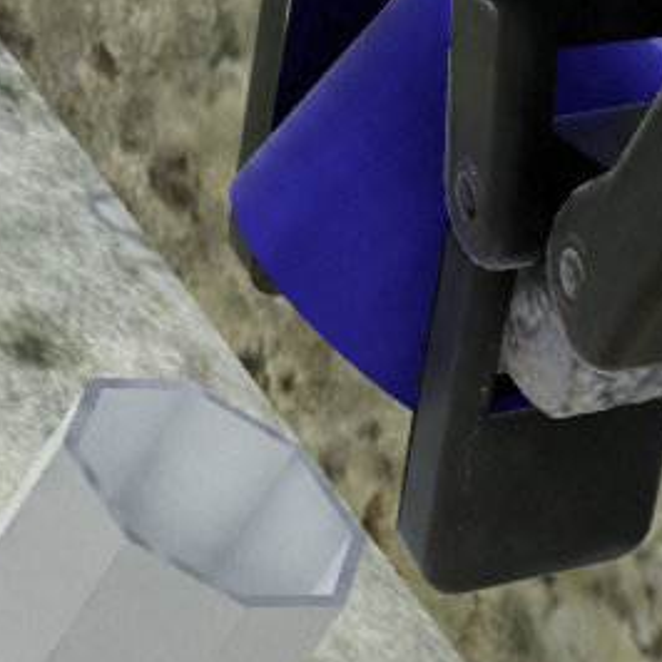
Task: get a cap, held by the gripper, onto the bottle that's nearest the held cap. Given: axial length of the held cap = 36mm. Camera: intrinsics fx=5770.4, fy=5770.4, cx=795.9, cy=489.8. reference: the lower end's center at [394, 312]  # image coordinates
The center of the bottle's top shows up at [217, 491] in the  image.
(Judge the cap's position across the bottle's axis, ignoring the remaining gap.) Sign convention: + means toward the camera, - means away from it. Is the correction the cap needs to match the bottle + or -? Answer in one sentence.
The correction is +.
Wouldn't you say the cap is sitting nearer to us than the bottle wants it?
No
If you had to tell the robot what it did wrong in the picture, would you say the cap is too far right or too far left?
I'd say it's too far right.
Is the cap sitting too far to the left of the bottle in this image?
No
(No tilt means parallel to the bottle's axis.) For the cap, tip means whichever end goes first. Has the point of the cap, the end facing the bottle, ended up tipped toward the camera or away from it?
Toward the camera
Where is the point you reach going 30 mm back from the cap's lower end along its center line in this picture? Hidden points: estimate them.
[615, 61]
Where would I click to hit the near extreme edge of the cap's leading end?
[360, 372]
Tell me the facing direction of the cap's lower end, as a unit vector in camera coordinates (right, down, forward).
[-0.65, 0.70, 0.29]
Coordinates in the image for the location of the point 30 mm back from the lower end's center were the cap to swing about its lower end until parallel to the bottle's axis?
[568, 52]
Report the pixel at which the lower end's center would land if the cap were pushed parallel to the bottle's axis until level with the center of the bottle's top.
[275, 488]
